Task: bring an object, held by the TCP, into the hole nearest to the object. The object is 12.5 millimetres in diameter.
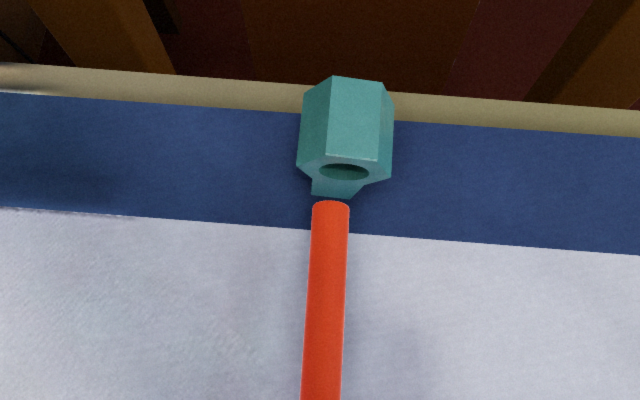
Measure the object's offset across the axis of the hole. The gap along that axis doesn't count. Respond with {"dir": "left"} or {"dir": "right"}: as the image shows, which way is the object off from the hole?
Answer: {"dir": "left"}
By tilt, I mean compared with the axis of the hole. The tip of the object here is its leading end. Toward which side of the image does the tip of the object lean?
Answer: Left
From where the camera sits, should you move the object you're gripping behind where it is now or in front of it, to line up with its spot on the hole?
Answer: In front
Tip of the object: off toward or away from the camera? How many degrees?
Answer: Away, 5°
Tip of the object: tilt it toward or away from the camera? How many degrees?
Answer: Toward, 5°
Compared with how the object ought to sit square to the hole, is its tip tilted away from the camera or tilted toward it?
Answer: Away from the camera
